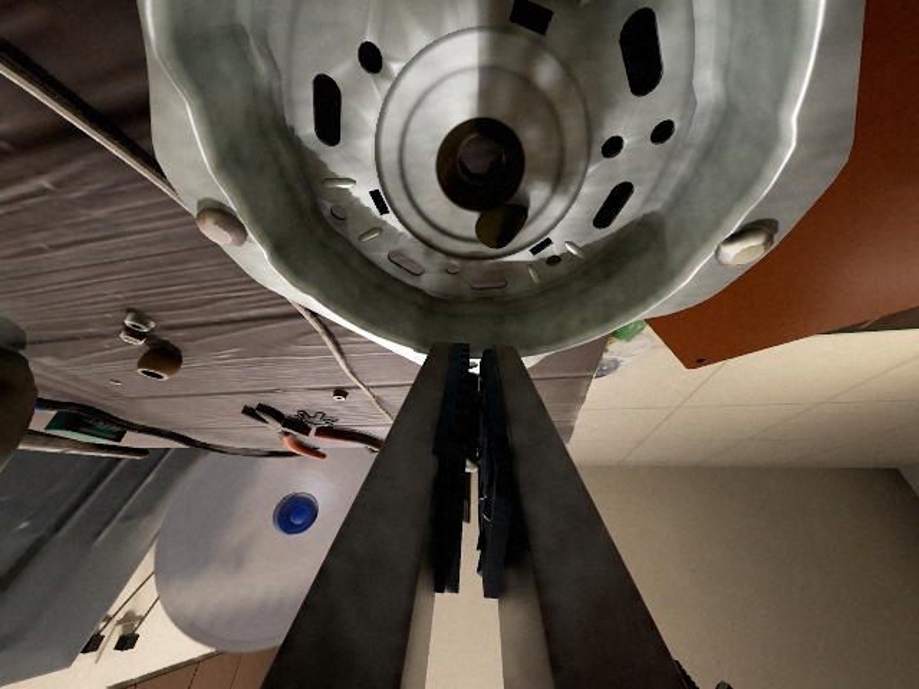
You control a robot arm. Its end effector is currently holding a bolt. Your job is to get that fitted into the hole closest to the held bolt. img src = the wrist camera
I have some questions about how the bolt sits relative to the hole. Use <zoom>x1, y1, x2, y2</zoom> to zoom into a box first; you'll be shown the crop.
<zoom>430, 310, 630, 510</zoom>
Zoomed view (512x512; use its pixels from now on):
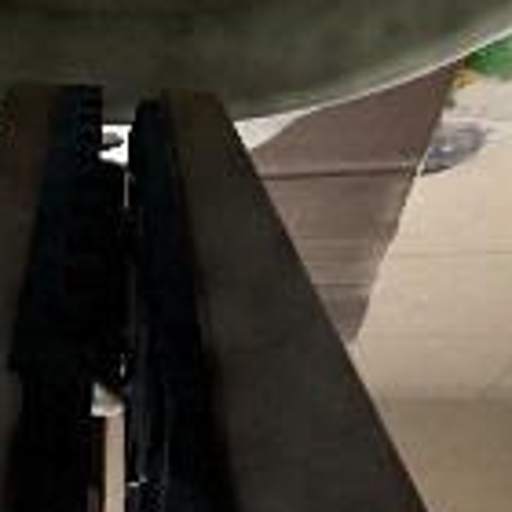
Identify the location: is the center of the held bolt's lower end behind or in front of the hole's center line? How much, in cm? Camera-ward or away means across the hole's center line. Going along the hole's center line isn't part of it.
0.29 cm in front
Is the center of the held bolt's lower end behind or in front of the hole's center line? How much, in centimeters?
0.29 cm in front
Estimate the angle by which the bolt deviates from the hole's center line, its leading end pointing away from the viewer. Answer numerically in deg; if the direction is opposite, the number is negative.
-2.0
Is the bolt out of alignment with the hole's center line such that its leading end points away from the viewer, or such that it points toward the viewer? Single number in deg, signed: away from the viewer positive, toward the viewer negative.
-2.0
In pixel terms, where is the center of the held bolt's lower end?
(108, 163)
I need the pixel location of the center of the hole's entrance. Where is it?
(104, 140)
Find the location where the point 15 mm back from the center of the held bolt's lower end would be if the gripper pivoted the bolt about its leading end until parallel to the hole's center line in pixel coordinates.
(104, 293)
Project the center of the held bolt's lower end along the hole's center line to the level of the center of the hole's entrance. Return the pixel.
(109, 128)
